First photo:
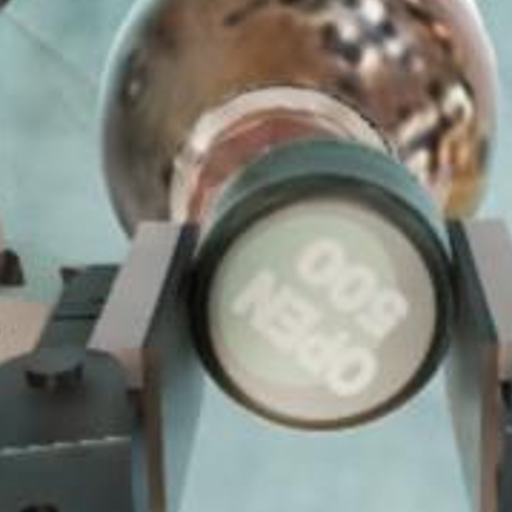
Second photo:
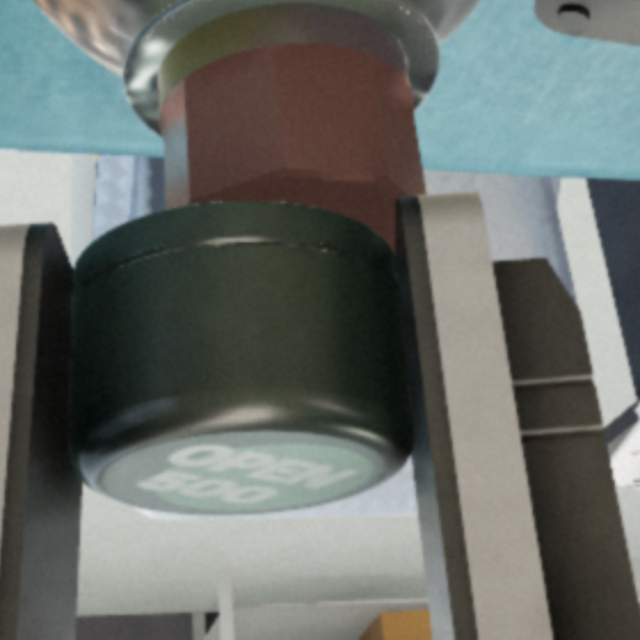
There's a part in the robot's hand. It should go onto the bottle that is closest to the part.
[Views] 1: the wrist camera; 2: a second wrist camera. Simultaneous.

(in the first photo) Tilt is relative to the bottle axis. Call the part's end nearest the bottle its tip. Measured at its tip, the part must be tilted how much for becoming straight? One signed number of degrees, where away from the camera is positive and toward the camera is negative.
-2°

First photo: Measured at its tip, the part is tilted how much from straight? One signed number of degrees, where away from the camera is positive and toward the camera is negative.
+2°

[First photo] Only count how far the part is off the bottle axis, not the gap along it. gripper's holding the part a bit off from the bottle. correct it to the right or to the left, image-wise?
to the left

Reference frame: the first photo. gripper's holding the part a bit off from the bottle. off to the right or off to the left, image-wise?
to the right

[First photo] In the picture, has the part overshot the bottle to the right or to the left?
It has overshot to the right.
